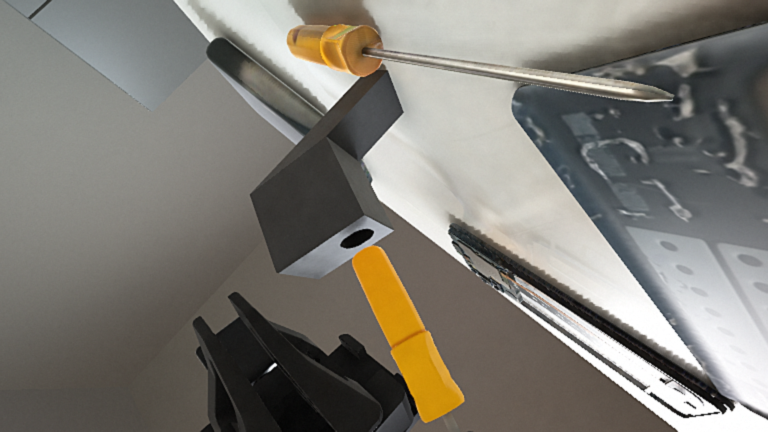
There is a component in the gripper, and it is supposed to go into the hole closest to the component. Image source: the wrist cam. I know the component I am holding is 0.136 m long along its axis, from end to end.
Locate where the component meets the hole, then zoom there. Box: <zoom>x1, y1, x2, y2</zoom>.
<zoom>230, 170, 430, 370</zoom>
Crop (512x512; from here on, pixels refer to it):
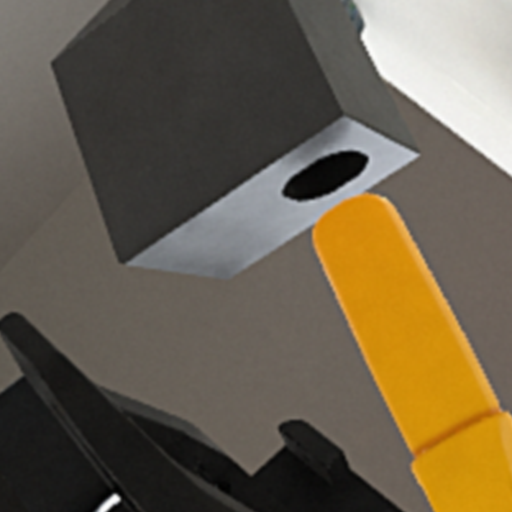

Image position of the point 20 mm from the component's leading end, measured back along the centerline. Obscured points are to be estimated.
(417, 351)

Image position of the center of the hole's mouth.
(326, 176)

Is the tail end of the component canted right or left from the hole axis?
Right

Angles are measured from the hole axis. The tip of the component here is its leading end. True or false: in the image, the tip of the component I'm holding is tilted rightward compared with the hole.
False

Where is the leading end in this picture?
(346, 210)

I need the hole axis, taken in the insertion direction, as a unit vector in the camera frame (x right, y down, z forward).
[-0.42, -0.81, 0.41]

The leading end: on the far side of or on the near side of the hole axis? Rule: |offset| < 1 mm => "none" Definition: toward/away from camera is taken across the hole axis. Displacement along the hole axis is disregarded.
Near side

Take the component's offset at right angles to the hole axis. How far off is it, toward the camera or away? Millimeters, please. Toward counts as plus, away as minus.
+5 mm

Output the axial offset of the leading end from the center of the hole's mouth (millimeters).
7 mm

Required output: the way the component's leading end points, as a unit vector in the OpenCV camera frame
[-0.44, -0.80, 0.40]

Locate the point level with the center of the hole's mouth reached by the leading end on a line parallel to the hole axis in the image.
(323, 162)

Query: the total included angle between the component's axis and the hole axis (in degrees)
1.6°
